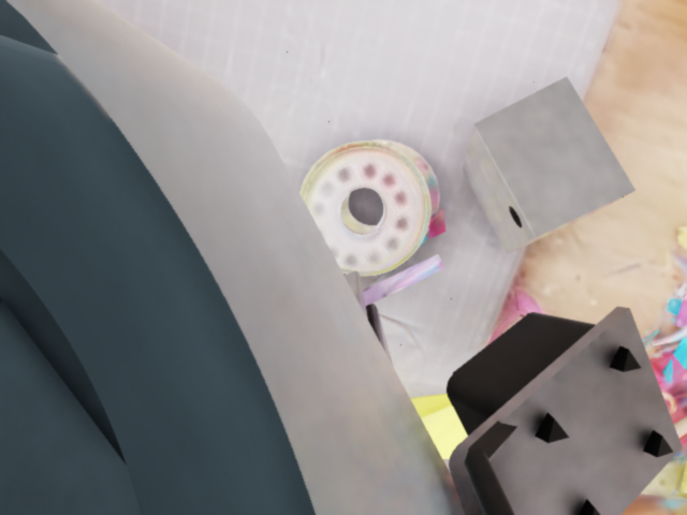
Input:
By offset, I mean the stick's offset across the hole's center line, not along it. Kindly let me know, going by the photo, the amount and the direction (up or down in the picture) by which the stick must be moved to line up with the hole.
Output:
Up, 3.0 mm
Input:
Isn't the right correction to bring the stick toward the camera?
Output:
Yes
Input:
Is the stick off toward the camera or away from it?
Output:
away
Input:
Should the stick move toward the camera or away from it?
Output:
toward
